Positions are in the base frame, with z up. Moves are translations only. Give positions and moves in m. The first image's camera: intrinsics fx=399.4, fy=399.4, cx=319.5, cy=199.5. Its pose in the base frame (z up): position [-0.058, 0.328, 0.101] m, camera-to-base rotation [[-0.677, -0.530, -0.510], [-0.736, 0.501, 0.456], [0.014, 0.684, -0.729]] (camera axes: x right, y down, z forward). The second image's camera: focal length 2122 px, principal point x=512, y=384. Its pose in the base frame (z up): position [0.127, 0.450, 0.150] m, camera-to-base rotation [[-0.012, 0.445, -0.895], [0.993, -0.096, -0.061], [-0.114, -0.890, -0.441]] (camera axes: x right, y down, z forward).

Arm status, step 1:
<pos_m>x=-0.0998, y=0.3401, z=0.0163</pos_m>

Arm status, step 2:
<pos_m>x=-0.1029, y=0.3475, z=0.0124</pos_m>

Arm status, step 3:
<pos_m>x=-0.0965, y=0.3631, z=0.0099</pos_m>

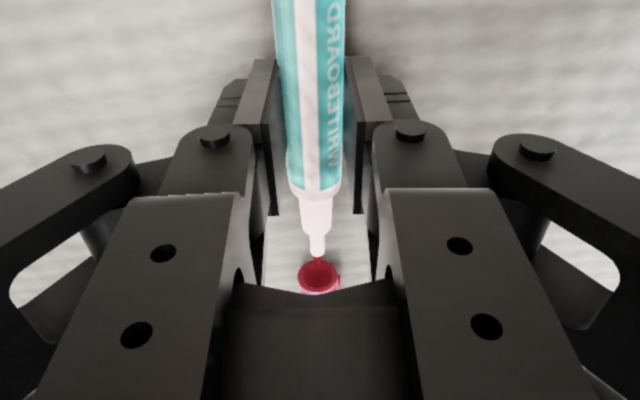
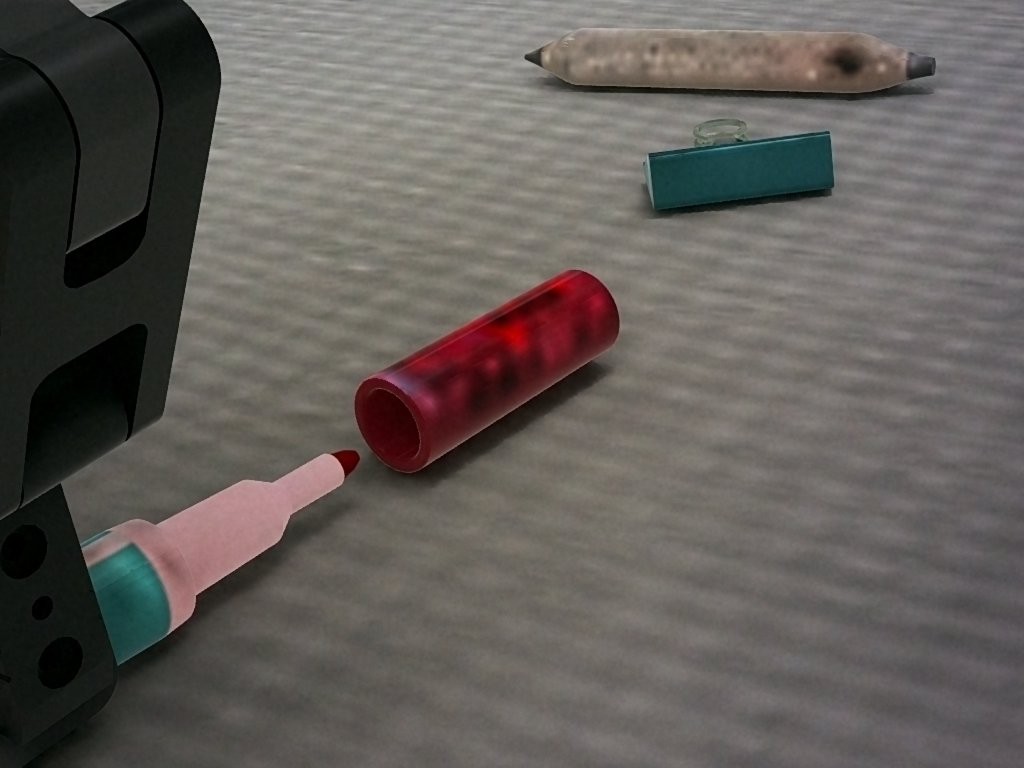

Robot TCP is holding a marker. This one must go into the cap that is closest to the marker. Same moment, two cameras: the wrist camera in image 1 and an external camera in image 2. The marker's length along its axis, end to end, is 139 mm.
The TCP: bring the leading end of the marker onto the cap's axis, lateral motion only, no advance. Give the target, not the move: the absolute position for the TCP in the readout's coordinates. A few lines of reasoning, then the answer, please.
Now at x=-0.0965, y=0.3631, z=0.0099
Move by x=0.0002, y=0.0003, z=0.0017
x: -0.0965 + 0.0002 = -0.0963
y: 0.3631 + 0.0003 = 0.3634
z: 0.0099 + 0.0017 = 0.0116
So: x=-0.0963, y=0.3634, z=0.0116
